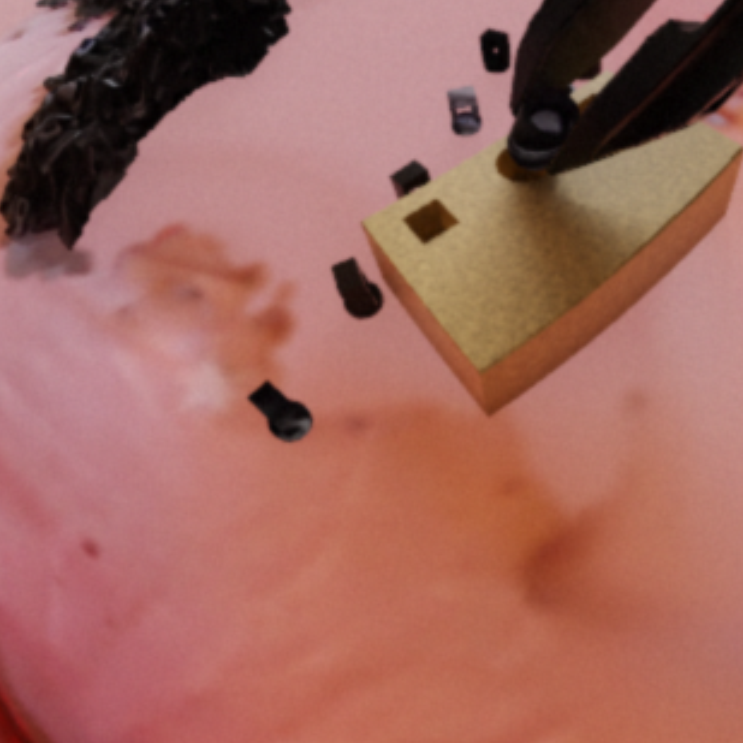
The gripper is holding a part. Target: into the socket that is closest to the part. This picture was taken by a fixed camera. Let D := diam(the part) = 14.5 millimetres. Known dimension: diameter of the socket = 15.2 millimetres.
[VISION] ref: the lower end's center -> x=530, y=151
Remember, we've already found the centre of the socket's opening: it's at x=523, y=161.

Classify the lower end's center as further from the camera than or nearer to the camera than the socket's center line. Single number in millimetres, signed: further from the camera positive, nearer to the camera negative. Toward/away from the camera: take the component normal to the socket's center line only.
1

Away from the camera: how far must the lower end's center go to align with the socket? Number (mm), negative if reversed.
-1

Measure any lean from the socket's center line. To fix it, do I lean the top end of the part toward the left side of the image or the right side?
Left side

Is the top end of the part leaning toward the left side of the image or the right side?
Right side

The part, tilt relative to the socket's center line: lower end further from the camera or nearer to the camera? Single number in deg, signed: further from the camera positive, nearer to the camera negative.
19

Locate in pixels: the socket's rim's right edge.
x=551, y=159

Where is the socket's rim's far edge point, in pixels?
x=522, y=142

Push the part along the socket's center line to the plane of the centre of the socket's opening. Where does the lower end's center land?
x=530, y=158

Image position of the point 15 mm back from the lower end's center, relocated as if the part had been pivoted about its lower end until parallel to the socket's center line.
x=527, y=107

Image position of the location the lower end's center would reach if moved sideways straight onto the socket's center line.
x=523, y=154
